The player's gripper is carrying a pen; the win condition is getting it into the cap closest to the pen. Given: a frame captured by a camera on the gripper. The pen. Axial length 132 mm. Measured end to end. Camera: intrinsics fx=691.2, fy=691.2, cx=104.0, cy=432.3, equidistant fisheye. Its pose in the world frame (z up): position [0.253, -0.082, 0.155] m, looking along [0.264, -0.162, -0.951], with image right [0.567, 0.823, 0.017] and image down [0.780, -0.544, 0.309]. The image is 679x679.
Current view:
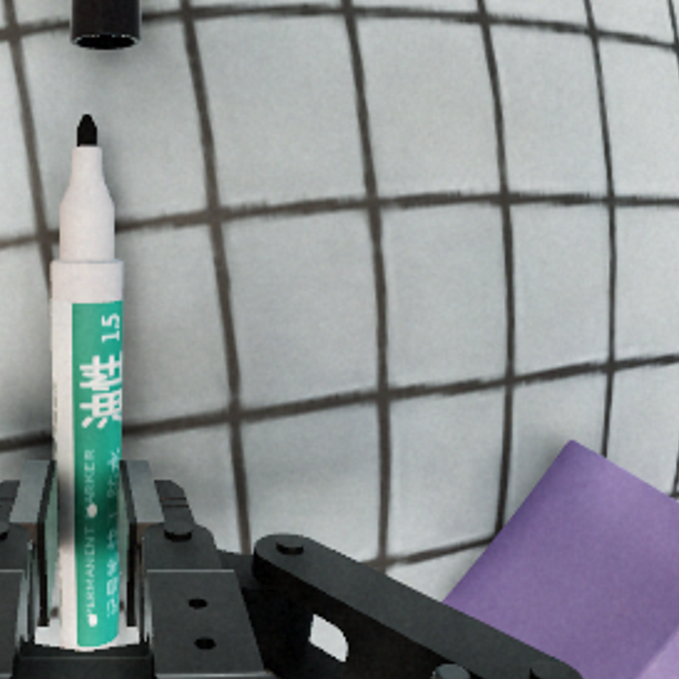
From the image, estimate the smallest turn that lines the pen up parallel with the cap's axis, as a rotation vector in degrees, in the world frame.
[1, 1, 0]
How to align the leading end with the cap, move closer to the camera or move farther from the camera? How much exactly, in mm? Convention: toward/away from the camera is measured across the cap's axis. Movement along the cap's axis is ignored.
Unclear from this view: probably between 4 mm closer and 6 mm farther. I'd look again from closer, or from another side.
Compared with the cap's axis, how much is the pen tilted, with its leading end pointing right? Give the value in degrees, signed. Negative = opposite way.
0
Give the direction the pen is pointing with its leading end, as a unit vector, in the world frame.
[-0.82, 0.57, -0.02]
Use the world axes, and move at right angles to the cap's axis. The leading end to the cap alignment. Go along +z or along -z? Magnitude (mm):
0 mm
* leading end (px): (87, 114)
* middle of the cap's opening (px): (105, 42)
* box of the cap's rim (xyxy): [77, 35, 134, 48]
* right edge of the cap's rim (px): (134, 42)
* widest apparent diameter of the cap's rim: 57 px
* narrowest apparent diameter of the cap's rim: 13 px
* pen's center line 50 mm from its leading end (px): (87, 346)
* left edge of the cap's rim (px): (77, 42)
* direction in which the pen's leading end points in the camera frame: [0.00, -0.96, -0.29]
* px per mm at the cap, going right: 4.8
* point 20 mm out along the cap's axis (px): (106, 132)
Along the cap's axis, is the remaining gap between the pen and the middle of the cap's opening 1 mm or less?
no
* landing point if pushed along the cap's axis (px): (86, 42)
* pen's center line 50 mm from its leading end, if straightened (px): (88, 346)
